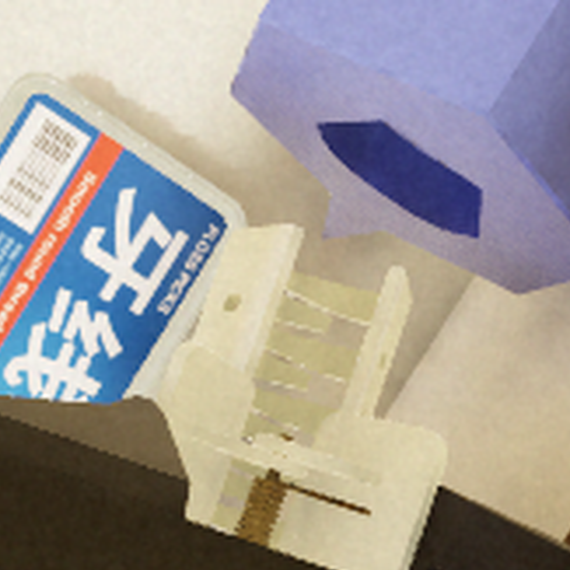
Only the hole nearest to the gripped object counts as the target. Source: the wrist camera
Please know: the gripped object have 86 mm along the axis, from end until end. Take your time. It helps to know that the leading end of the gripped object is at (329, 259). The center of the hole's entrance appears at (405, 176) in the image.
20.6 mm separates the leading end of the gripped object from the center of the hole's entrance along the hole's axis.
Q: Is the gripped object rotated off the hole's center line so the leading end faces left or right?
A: left
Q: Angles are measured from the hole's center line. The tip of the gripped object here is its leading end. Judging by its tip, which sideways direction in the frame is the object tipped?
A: Left
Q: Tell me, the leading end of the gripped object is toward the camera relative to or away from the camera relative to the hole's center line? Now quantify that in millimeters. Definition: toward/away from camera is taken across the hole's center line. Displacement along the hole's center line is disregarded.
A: toward, 6.8 mm
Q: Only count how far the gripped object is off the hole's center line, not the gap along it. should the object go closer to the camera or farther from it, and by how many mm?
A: farther from the camera, 6.8 mm
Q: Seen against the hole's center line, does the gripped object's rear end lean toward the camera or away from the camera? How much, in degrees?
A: toward, 1.3°
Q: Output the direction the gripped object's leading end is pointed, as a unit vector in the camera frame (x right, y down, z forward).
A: [0.33, -0.94, 0.00]
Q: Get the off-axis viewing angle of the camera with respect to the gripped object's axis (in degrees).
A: 76.2°
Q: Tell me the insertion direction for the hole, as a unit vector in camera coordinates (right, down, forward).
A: [0.53, -0.85, -0.01]
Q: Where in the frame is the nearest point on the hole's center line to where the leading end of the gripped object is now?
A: (341, 277)
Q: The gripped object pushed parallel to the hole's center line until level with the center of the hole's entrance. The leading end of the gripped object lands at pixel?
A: (395, 153)
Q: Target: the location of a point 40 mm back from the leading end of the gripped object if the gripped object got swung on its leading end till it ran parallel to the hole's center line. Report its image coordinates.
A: (200, 463)
